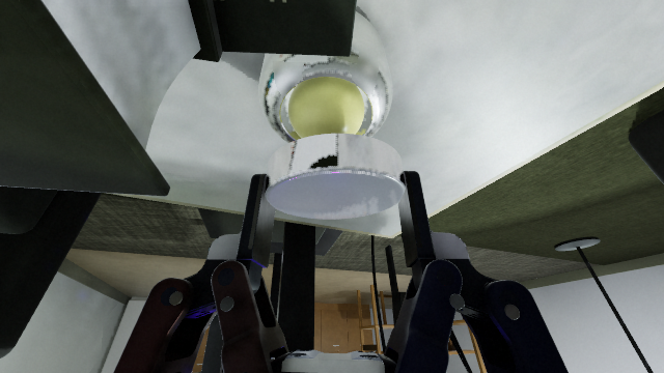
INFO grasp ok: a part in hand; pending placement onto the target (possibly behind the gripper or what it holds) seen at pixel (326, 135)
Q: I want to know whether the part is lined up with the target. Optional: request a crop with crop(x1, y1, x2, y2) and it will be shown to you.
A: crop(240, 100, 420, 280)
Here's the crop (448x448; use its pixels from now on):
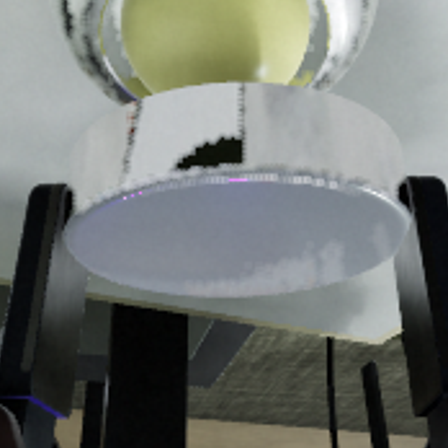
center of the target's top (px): (216, 87)
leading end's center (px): (235, 179)
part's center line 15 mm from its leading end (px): (238, 251)
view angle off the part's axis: 63 degrees
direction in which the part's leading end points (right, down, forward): [-0.03, -0.92, 0.40]
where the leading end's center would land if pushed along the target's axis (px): (232, 98)
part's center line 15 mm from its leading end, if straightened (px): (237, 246)
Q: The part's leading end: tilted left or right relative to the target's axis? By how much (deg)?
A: 0 degrees
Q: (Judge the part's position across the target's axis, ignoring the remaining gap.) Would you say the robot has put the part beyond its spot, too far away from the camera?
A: Yes
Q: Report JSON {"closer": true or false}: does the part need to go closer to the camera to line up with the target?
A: {"closer": true}
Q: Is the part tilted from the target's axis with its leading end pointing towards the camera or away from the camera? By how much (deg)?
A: towards, 9 degrees
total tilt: 9 degrees
